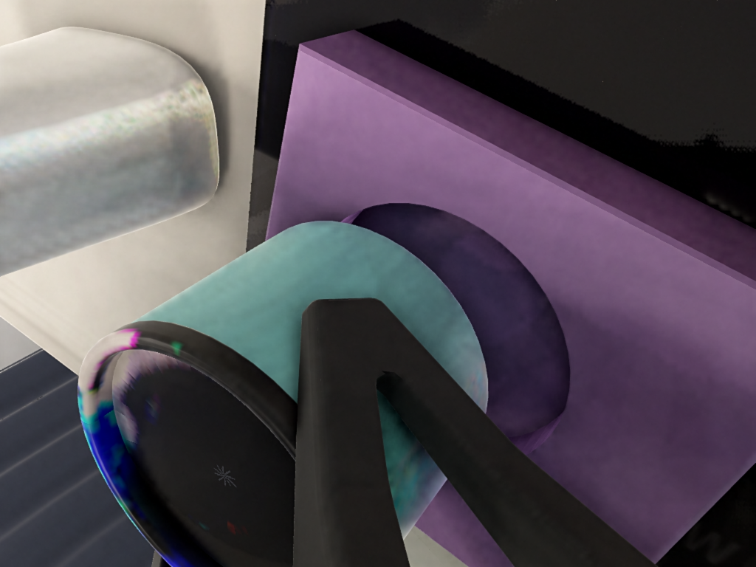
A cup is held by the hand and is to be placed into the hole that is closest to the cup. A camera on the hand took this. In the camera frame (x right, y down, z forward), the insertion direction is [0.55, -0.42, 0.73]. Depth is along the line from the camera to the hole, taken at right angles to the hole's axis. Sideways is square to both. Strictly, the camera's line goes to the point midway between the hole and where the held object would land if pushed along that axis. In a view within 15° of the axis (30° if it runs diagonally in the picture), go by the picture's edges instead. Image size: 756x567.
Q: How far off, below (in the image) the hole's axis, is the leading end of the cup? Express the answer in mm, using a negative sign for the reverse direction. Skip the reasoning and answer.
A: -8.6
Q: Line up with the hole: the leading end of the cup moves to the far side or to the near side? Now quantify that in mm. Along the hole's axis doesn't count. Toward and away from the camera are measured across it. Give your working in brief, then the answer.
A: Leading end at (362, 347), hole at (425, 343)
Gap along the axis ≈ 6.1 mm
Pushed straight in, it lands at (377, 335)
Its miss has a component of 29.9 px to the far side
Scale that way ≈ 3.15 px/mm
Offset = 29.9 / 3.15 = 9.5 mm
Answer: Near side, 9.5 mm
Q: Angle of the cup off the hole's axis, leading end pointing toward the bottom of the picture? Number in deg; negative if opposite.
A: -1
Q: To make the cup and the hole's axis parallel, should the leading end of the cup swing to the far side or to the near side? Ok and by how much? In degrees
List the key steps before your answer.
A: If it were straight, the cup would be seen about 48° from end-on
It's seen about 47° from end-on
Its back end leans 48 - 47 = 1° to the near side, so its leading end points to the far side
Answer: Near side, 1°
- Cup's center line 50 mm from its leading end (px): (202, 495)
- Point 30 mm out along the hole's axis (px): (346, 419)
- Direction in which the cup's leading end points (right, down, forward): [0.52, -0.43, 0.73]
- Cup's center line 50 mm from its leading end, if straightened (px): (197, 491)
